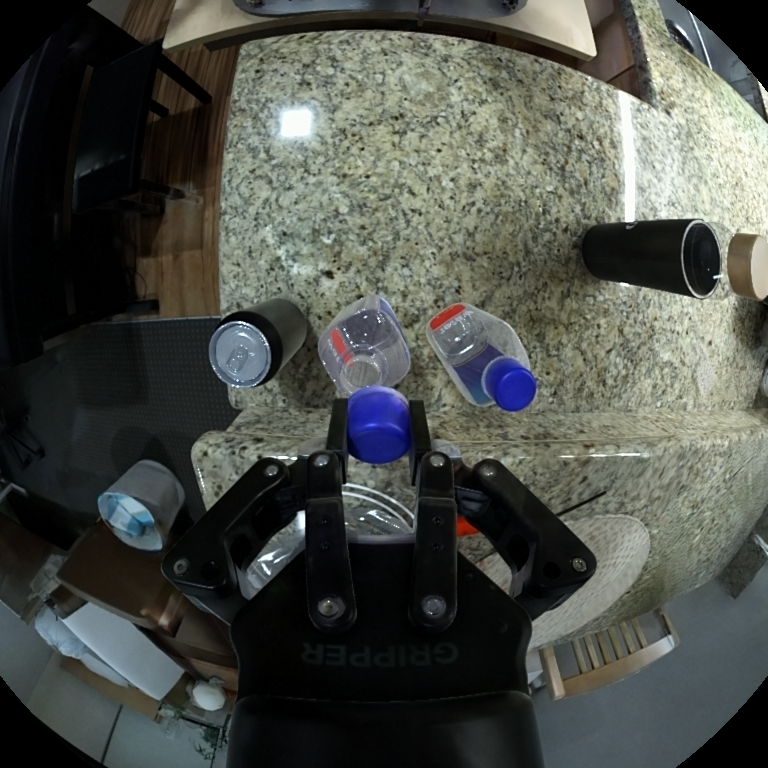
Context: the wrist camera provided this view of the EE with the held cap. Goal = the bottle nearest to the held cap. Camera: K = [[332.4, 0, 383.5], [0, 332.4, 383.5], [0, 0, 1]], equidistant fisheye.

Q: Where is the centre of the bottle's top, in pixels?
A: (360, 378)

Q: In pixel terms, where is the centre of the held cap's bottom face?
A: (377, 409)

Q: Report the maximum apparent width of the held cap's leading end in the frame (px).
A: 63 px

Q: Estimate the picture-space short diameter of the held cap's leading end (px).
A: 43 px

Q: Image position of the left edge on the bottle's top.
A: (339, 377)

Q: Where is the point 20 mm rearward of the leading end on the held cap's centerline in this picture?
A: (377, 441)

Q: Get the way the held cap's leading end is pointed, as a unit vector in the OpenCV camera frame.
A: [-0.02, -0.67, 0.74]

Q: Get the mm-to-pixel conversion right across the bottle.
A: 1.7

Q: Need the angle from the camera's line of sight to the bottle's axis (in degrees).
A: 19.8 degrees

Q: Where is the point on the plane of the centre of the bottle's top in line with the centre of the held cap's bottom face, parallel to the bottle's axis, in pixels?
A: (377, 381)

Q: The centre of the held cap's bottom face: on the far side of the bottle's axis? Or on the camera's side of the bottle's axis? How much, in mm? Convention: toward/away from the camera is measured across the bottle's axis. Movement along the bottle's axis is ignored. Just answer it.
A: far side, 0.7 mm

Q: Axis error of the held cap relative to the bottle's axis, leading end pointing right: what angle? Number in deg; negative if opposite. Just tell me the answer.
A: -1.8

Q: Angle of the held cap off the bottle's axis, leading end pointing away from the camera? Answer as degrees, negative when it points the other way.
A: -21.9

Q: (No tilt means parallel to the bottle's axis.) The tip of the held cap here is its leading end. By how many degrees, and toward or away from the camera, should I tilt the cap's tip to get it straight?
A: 21.9 degrees, away from the camera.

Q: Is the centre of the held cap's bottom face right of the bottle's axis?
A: yes

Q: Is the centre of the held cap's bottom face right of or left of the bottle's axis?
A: right

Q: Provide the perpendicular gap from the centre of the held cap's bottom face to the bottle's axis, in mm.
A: 9.8 mm
